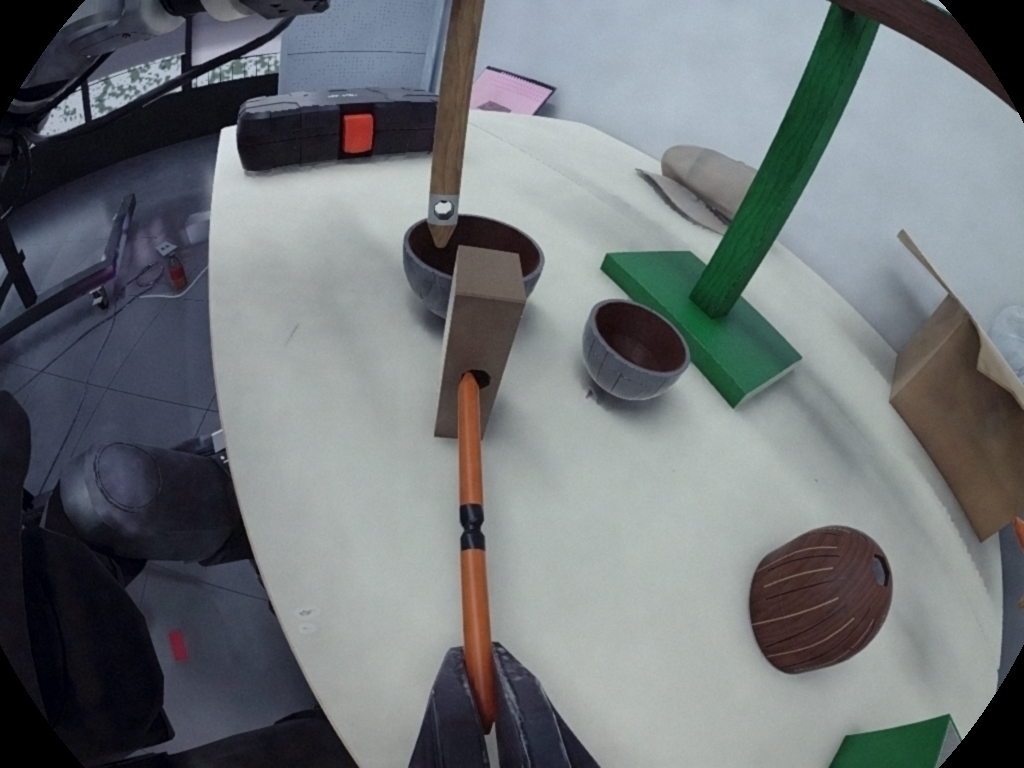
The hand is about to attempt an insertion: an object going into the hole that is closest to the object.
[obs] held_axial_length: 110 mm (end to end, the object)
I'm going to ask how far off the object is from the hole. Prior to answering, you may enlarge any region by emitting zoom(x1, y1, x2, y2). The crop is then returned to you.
zoom(360, 300, 510, 450)
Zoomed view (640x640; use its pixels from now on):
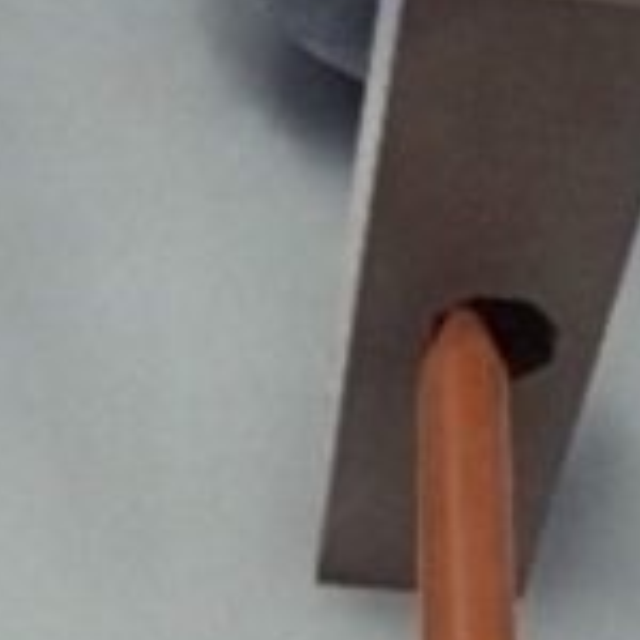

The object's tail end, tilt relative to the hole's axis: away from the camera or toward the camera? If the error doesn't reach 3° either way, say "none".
none
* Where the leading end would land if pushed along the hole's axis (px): (462, 295)
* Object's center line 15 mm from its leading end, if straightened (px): (462, 466)
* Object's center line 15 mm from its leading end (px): (464, 469)
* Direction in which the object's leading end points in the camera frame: [-0.08, -0.77, 0.63]
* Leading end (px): (462, 319)

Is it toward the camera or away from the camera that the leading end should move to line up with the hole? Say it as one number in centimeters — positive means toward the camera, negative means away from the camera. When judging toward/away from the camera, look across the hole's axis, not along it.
-0.56

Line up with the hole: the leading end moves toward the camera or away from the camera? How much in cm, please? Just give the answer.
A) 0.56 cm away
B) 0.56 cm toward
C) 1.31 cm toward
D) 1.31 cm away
A
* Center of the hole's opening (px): (493, 340)
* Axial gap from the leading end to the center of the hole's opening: 0.26 cm
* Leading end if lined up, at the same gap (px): (494, 364)
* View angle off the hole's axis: 49°
